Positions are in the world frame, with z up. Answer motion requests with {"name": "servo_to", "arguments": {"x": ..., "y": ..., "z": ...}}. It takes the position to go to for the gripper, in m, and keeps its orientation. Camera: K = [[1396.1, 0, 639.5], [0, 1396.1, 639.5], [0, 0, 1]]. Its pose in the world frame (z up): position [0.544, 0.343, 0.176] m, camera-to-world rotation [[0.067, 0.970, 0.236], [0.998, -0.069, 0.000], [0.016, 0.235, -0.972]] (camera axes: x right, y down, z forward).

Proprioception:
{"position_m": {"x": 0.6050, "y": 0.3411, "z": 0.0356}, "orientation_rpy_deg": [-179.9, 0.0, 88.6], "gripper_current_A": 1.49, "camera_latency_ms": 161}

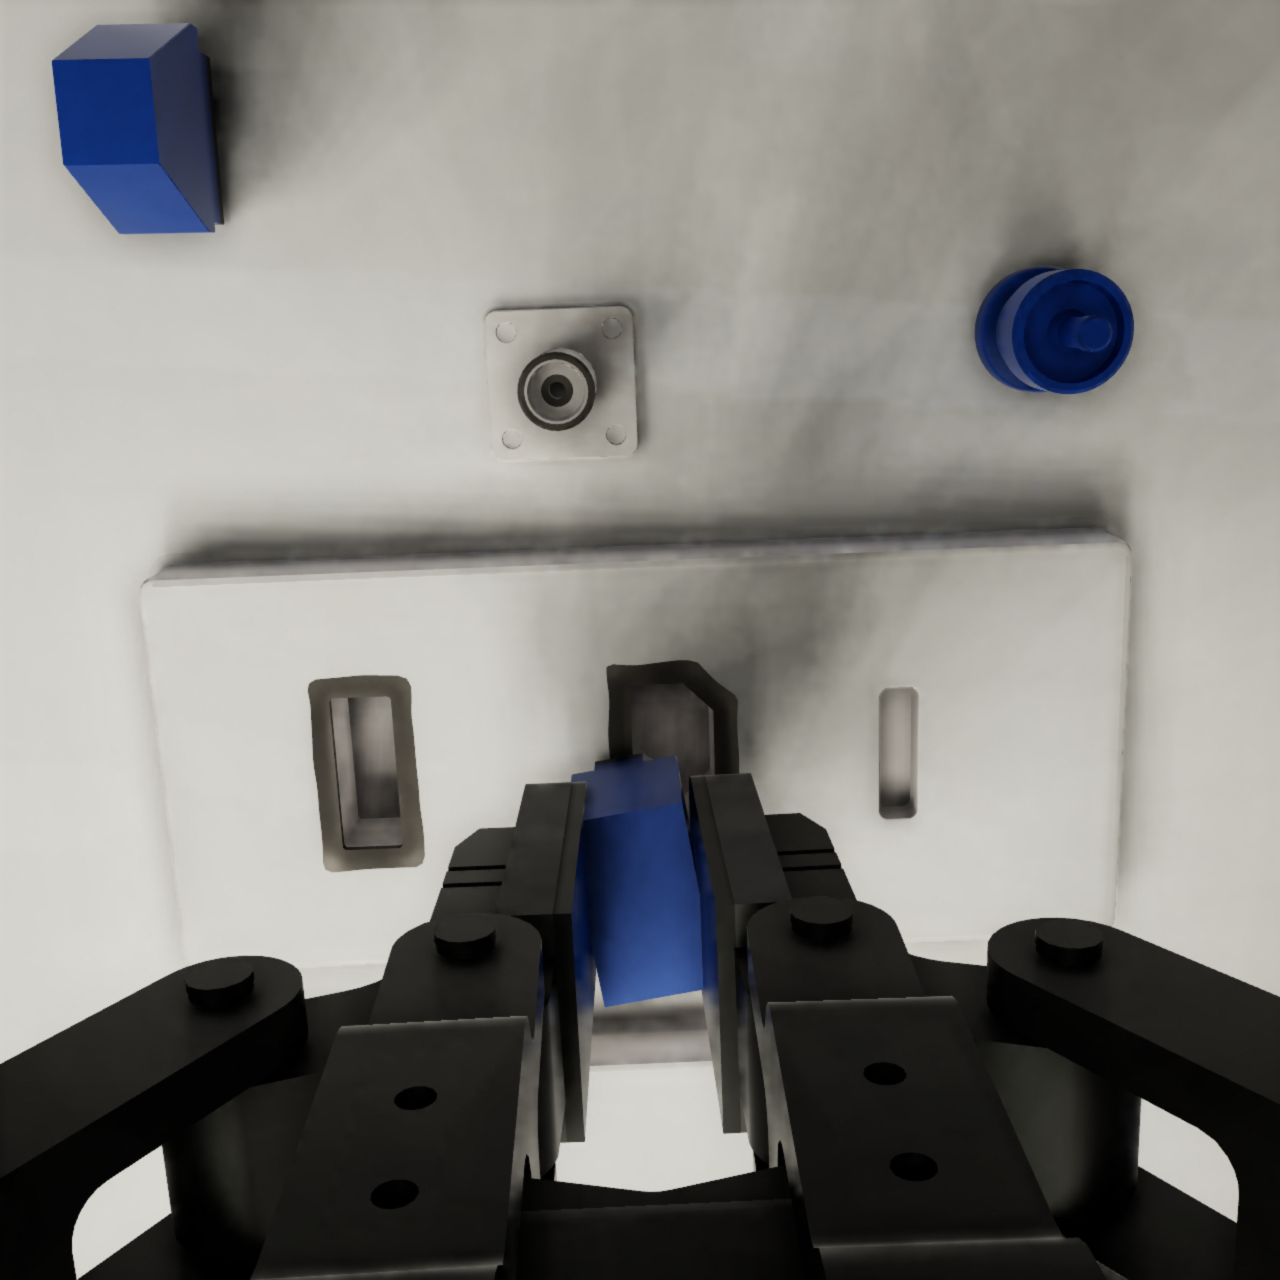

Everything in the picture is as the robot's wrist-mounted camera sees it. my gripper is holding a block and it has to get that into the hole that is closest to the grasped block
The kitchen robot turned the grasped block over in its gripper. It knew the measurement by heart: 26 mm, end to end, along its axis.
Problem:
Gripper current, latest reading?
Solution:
1.49 A
